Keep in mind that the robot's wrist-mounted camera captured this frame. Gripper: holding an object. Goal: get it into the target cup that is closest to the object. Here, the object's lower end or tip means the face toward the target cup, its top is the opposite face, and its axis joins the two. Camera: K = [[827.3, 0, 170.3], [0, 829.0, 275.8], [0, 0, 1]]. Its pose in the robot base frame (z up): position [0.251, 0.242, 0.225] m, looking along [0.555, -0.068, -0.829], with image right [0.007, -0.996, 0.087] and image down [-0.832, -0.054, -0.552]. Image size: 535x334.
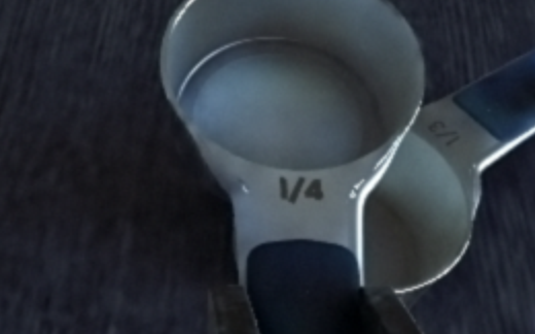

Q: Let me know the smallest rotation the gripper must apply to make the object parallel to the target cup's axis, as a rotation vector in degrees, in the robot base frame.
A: [3, 10, 0]

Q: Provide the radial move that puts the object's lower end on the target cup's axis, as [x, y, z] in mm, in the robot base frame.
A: [-5.2, -24.4, 0.0]

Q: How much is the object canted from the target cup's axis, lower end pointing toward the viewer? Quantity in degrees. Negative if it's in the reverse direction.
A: -10

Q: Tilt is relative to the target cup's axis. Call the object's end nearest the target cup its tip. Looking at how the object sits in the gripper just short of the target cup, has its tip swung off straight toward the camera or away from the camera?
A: Its tip has swung 10° away from the camera.
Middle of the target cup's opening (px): (353,191)
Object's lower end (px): (277,123)
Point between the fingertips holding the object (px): (297,330)
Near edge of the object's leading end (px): (243,212)
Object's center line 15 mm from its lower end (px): (286,87)
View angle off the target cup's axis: 43 degrees
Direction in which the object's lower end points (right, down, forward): [-0.02, 0.41, 0.91]
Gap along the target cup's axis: 18 mm
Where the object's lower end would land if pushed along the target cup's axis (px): (264,171)
